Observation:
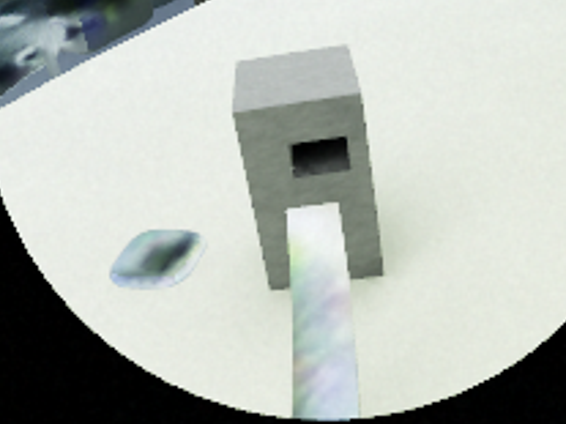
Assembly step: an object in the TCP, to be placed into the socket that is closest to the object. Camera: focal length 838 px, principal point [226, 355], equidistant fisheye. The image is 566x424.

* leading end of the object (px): [313, 216]
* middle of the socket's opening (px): [319, 157]
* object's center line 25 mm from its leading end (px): [319, 270]
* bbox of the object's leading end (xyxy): [286, 202, 340, 230]
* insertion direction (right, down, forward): [0.04, -0.63, 0.78]
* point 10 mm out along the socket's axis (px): [321, 170]
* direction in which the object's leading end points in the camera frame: [0.02, -0.70, 0.71]
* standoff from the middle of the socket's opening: 51.4 mm
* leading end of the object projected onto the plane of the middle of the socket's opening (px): [306, 144]

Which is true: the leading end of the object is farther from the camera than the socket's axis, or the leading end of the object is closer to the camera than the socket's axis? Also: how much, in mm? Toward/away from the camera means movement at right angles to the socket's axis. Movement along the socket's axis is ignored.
5.7 mm closer

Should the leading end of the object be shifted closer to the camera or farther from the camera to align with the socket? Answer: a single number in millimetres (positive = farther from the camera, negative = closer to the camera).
5.7

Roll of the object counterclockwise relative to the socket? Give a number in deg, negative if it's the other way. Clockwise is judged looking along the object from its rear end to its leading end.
-1

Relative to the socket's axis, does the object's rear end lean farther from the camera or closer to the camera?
farther

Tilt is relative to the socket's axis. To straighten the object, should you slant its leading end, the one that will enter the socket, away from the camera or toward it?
away
